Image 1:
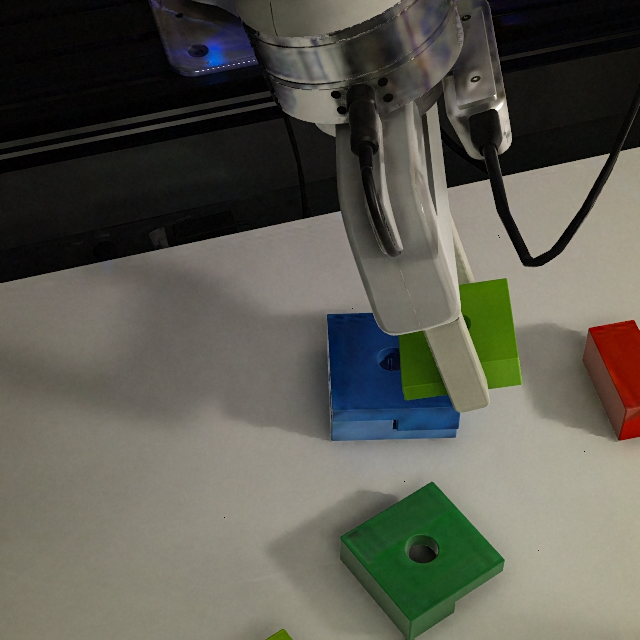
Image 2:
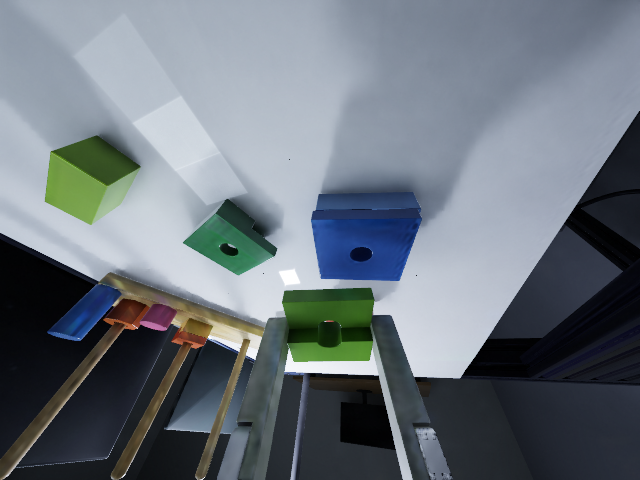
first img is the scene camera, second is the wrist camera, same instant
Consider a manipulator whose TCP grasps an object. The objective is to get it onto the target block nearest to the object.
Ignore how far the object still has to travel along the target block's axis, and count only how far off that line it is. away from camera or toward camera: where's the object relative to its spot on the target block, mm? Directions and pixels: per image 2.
away from camera, 32.0 mm

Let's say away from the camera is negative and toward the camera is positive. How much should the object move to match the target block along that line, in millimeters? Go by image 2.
+32.0 mm

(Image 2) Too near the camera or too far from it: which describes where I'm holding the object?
Too far from it.

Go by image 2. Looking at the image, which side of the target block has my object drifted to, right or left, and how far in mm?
Left, 24.4 mm

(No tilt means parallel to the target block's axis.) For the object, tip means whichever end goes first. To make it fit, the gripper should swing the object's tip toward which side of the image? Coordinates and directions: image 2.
Right

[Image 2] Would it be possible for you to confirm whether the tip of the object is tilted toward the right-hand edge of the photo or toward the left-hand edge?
It is tilted toward the left-hand edge.

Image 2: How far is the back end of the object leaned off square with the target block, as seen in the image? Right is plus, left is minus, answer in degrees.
6°

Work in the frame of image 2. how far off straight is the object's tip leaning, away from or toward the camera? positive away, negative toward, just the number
+10°
